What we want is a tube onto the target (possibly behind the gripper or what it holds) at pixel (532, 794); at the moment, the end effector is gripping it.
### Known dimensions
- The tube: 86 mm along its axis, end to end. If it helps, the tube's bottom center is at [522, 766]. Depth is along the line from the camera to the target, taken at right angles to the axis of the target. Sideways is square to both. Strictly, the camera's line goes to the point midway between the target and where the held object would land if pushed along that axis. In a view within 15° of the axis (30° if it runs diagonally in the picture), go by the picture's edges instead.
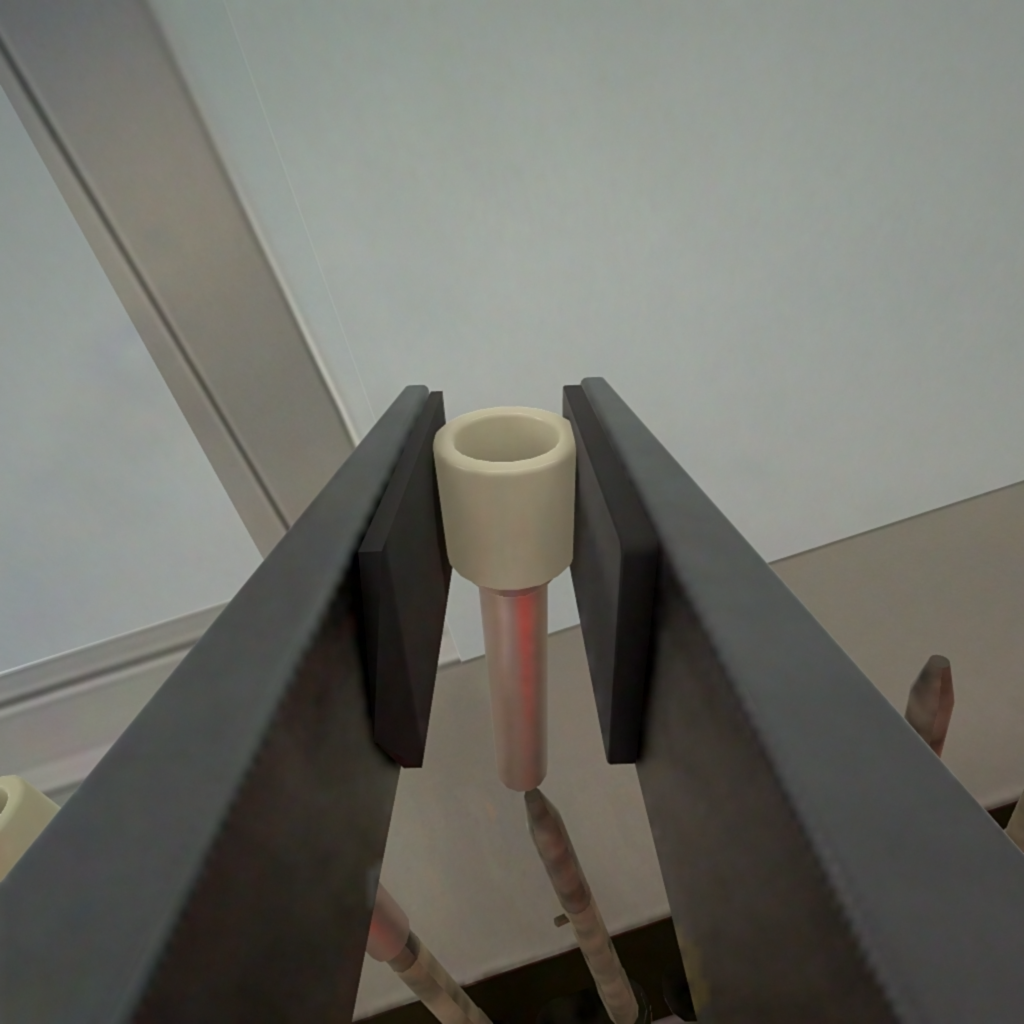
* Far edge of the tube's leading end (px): [513, 744]
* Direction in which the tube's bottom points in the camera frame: [0.04, 0.83, 0.56]
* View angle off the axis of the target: 32.4 degrees
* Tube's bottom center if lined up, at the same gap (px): [526, 781]
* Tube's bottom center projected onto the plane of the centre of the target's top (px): [527, 779]
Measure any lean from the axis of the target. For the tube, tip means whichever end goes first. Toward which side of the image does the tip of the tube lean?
Left
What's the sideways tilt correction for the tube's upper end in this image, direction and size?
Left, 10.9°
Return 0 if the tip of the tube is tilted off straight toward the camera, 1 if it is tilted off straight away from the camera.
1
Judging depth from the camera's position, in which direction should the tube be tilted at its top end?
Away from the camera's position
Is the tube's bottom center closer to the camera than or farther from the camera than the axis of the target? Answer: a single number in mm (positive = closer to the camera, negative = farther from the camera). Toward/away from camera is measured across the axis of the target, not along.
-4.0
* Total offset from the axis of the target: 4.0 mm
